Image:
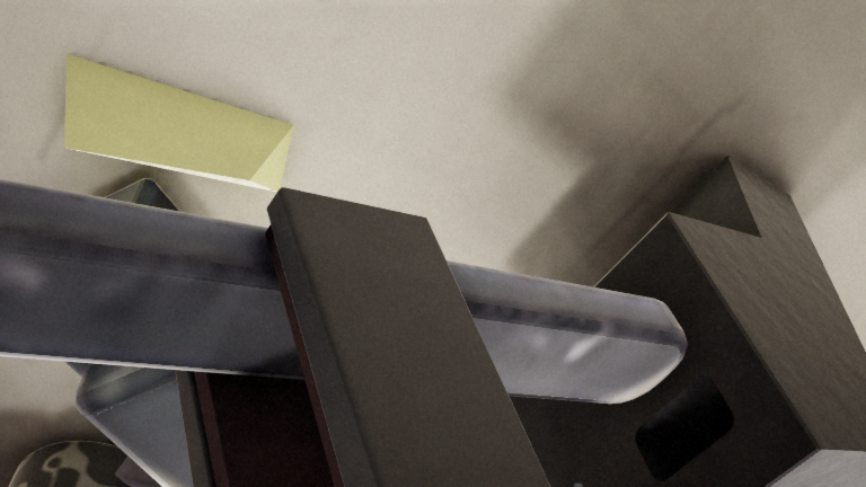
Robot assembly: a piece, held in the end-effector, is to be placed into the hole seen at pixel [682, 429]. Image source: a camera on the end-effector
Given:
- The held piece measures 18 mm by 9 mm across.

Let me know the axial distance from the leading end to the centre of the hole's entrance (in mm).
10.3
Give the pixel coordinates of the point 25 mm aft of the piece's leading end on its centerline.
[548, 341]
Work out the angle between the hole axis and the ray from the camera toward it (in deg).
37
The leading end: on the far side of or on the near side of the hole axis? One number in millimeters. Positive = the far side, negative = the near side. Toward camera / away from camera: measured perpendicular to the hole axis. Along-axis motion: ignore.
-2.2
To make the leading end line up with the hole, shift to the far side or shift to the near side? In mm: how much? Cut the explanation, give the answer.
2.2 mm to the far side
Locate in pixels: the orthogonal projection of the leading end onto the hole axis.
[642, 426]
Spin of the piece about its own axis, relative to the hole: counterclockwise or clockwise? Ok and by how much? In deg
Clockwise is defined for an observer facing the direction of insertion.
2° counterclockwise
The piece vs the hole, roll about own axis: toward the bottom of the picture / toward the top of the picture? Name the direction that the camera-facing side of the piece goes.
up
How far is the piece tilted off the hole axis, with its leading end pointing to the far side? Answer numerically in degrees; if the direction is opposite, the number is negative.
-1
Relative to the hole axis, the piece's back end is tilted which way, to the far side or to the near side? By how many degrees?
1° to the far side
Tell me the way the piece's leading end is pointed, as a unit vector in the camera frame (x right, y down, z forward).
[0.78, 0.15, 0.60]
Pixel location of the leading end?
[658, 355]
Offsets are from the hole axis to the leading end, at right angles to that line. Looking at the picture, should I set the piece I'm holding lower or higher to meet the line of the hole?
lower
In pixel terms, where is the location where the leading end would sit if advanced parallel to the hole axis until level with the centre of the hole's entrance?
[697, 360]
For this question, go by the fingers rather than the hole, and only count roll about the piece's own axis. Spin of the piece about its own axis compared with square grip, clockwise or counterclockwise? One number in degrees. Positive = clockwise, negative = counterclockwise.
-3
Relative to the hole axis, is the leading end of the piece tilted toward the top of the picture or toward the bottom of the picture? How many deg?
0°
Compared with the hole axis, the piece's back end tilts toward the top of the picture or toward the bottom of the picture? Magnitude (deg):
0°
